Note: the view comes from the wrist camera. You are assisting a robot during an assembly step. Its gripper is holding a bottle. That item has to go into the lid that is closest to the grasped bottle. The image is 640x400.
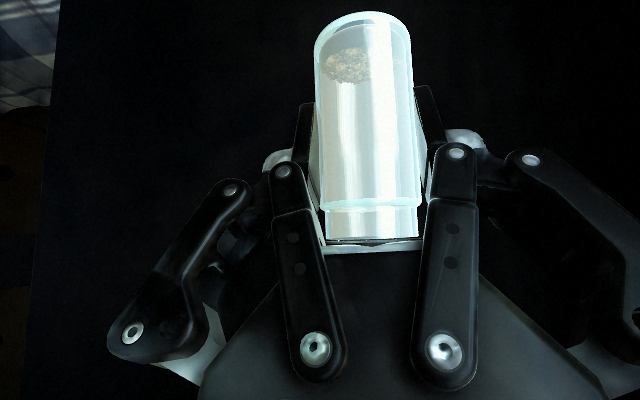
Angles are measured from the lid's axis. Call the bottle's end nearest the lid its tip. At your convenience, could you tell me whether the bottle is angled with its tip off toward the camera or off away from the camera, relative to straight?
Away
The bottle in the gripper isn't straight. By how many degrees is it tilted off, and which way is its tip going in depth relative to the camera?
2°, tip away from the camera
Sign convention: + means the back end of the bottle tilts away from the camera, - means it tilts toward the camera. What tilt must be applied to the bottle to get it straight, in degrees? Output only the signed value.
+2
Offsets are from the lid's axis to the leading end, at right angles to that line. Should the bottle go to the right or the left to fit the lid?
It should go to the right.
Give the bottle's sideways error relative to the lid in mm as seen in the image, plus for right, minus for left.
-1.9 mm
